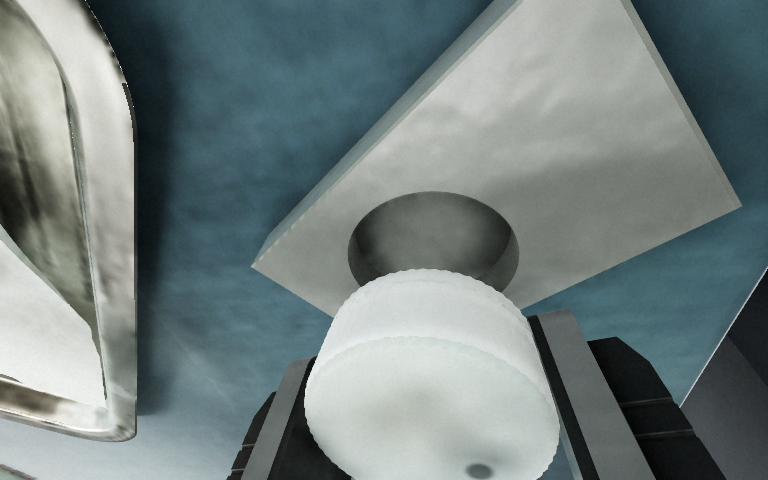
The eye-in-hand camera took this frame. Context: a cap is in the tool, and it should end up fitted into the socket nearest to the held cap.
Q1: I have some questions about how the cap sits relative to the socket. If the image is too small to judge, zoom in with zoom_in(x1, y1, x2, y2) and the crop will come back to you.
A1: zoom_in(270, 40, 710, 480)
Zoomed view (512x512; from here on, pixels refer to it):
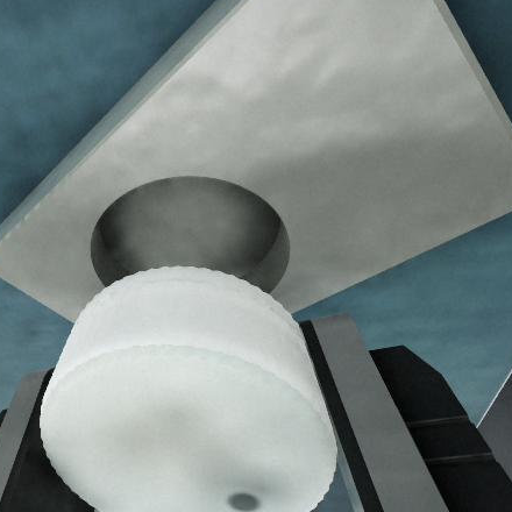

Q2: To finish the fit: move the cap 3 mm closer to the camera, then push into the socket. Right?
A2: No. Tilt the cap's rear end 3 degrees right and 14 degrees farther from the camera, pivoting on its leading end. Then make that move, and guide it straight in.
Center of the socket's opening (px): (187, 260)
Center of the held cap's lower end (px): (185, 365)
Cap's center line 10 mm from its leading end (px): (181, 413)
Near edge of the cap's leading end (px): (186, 263)
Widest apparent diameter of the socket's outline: 199 px
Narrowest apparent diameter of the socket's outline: 145 px
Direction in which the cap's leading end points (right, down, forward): [0.16, -0.44, 0.88]
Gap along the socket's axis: 23 mm
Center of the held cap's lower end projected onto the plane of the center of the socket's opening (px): (185, 270)
